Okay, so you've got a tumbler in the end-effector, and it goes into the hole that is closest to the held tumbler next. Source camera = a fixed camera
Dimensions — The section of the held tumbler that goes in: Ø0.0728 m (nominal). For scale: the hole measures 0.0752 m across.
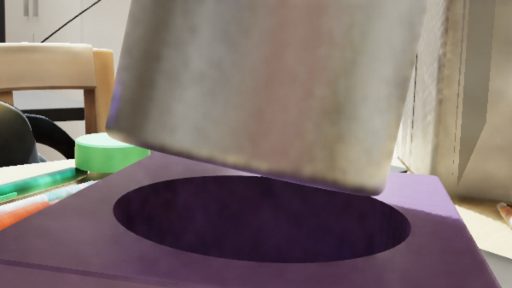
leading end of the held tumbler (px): (242,166)
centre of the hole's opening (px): (261,208)
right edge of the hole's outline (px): (406,217)
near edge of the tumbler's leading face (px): (244,172)
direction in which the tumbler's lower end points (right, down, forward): [-0.21, 0.98, 0.01]
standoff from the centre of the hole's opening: 10.5 mm
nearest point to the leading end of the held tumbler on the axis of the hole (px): (263,169)
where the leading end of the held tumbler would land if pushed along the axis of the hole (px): (240,206)

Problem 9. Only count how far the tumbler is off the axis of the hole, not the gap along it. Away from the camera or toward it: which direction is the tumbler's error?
Away from the camera.

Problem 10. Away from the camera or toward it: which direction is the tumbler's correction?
Toward the camera.

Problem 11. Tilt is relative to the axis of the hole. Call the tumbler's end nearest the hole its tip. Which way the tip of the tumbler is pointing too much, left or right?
It points too much to the left.

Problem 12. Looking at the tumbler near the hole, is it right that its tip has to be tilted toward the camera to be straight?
No
